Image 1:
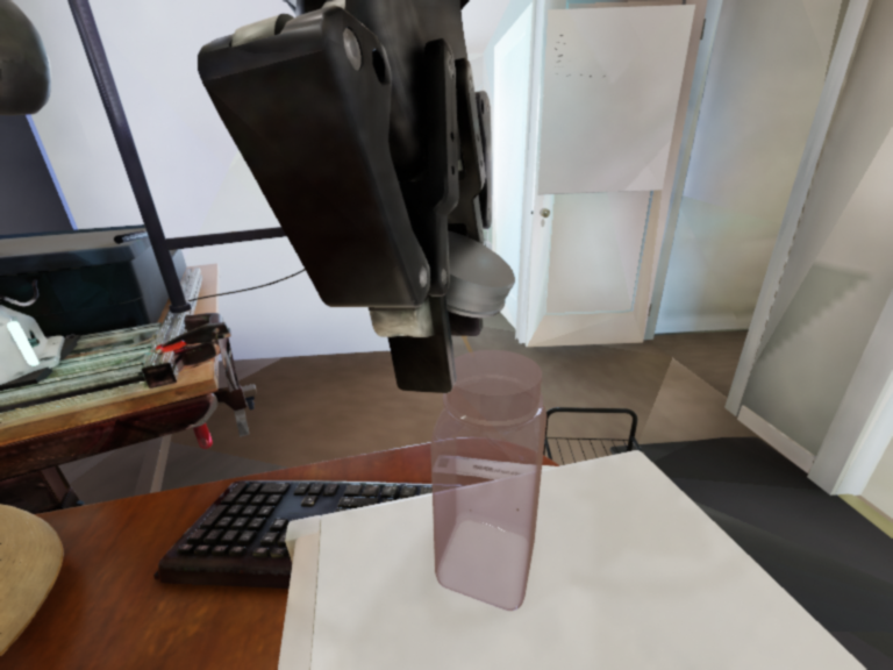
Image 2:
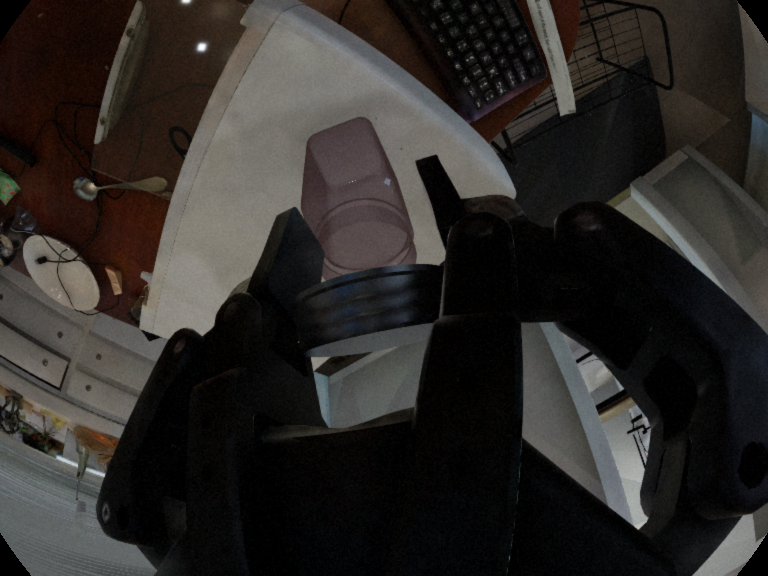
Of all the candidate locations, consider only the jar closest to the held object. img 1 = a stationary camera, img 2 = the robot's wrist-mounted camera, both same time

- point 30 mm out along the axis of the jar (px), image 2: (377, 329)
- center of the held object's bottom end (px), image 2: (374, 297)
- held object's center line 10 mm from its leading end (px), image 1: (461, 260)
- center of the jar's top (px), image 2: (368, 262)
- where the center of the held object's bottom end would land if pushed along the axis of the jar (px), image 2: (364, 221)
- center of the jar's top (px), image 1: (493, 369)
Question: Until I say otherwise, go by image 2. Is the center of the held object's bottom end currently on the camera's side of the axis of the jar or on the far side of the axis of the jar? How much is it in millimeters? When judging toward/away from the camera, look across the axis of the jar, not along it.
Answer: camera's side, 19 mm
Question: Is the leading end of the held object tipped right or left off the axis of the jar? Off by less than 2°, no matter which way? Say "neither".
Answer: left
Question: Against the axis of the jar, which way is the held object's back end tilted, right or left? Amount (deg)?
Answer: right, 3°
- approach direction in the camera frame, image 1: [0.04, 0.92, 0.39]
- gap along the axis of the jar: 33 mm
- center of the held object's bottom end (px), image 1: (451, 282)
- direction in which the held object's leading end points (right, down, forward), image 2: [-0.19, -0.94, 0.27]
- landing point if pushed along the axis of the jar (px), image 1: (454, 358)
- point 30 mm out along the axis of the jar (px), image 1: (494, 296)
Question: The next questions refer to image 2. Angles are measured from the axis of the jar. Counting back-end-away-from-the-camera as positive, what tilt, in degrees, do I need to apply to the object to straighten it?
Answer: -26 degrees
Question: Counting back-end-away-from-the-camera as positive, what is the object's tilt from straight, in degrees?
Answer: 26 degrees
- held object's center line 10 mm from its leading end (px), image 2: (381, 335)
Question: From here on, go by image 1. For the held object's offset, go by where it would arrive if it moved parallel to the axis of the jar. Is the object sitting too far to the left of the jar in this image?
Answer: Yes
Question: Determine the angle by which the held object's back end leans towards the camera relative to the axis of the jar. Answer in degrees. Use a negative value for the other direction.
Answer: 11
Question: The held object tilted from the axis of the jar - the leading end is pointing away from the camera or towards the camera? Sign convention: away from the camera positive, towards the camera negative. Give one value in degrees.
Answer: 11
